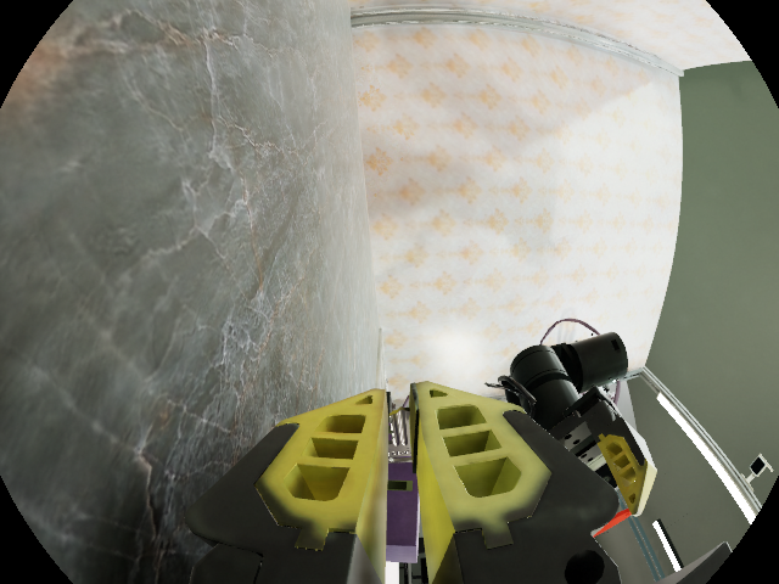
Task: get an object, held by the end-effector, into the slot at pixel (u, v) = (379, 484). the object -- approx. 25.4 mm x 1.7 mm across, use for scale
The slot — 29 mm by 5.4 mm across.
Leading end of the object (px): (405, 460)
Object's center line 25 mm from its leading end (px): (403, 440)
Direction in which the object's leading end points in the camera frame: [0.08, 0.79, 0.61]
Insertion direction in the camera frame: [0.08, 0.90, 0.43]
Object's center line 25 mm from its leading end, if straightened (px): (402, 429)

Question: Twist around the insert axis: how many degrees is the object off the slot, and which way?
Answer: 6°, counterclockwise

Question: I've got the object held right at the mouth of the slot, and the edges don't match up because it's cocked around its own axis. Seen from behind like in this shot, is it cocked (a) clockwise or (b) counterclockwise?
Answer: b

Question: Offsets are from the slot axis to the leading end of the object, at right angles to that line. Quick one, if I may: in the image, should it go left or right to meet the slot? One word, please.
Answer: left

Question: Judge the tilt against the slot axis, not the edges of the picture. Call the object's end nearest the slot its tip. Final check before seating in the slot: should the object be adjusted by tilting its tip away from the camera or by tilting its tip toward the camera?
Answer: It should be adjusted by tilting its tip 12° toward the camera.

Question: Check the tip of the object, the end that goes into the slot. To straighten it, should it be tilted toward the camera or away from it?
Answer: Toward the camera

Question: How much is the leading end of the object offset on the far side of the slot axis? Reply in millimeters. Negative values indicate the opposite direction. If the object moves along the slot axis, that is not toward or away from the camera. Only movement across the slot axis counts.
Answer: -2.9

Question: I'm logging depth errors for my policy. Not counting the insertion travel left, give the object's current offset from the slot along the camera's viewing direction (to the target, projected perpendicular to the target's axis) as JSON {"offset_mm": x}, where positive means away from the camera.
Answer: {"offset_mm": -2.9}
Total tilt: 12 deg
